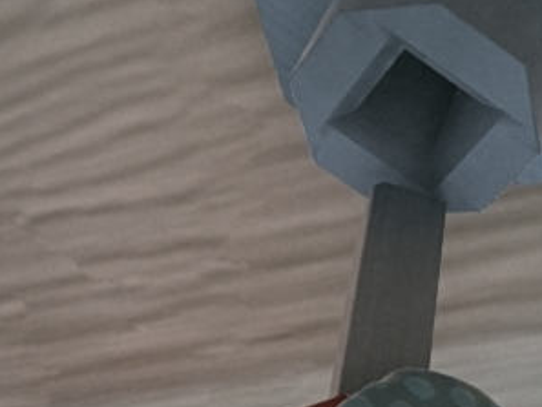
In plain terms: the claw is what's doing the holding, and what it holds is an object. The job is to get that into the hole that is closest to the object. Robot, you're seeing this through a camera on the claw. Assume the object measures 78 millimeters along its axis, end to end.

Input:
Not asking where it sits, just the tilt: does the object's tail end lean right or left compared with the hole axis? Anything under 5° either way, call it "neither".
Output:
right
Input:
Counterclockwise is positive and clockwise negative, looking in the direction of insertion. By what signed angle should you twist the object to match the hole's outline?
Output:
-19°
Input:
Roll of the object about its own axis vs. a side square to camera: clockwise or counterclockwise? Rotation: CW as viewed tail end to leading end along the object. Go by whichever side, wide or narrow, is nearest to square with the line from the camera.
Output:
clockwise
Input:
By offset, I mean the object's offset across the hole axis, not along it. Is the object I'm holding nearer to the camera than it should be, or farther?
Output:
It's farther than it should be.
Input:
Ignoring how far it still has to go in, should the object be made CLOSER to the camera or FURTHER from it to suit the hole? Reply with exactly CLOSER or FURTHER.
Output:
CLOSER
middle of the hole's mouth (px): (413, 117)
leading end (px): (402, 209)
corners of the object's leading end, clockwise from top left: (376, 173), (446, 190), (427, 242), (360, 226)
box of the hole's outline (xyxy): [332, 40, 497, 187]
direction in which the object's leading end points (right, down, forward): [0.12, -0.71, 0.69]
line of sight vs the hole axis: 36°
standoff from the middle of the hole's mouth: 3.3 mm
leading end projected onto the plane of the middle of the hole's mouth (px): (410, 189)
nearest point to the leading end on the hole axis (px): (405, 136)
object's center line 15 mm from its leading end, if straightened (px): (365, 306)
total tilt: 8°
